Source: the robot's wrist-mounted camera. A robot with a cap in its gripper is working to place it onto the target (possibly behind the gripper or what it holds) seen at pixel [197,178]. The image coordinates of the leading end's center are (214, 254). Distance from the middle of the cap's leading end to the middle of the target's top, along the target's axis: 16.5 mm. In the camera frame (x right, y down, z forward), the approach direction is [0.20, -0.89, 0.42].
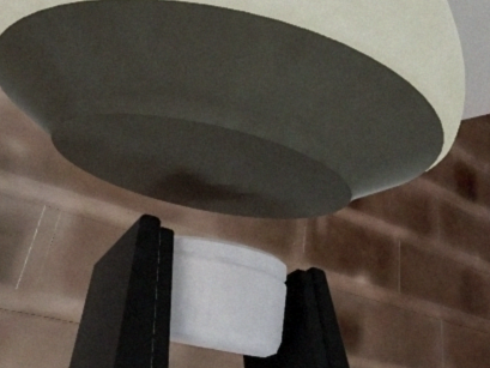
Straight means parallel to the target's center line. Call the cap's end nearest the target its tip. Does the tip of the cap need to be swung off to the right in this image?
Yes.
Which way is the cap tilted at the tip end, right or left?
Left
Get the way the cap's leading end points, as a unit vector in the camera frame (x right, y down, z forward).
[0.16, -0.86, 0.49]
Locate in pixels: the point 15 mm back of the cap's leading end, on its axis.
(203, 330)
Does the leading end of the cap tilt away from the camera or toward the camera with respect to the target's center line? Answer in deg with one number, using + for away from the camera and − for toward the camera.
+4
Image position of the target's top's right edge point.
(347, 208)
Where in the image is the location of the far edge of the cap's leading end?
(210, 267)
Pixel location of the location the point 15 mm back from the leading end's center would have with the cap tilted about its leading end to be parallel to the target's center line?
(201, 330)
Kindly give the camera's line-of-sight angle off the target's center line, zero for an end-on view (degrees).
75°
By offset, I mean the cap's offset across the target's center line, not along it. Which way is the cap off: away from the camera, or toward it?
toward
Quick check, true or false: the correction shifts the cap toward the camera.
False
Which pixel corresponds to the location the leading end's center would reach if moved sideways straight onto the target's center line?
(182, 249)
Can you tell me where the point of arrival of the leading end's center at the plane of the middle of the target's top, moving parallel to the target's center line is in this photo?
(227, 182)
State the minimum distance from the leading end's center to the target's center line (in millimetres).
7 mm
